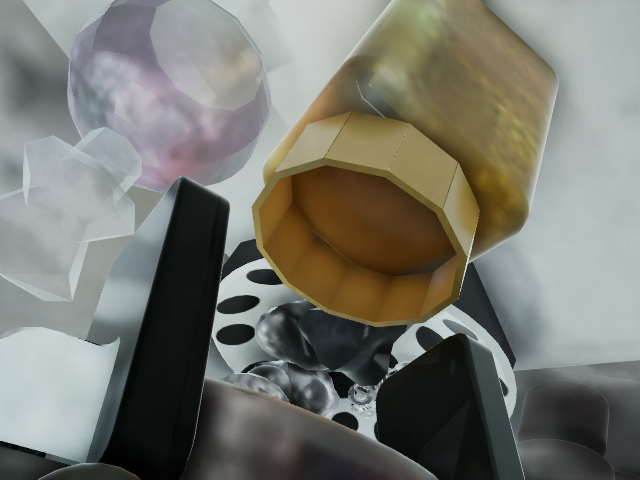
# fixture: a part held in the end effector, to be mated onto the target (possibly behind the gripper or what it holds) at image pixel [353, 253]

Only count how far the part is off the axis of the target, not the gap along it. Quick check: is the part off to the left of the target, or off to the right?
It's off to the right.

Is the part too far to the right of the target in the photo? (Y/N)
Y

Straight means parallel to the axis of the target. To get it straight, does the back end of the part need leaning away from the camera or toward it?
Toward the camera

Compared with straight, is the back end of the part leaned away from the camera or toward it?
Away from the camera

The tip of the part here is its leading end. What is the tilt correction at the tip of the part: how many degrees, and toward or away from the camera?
16° away from the camera
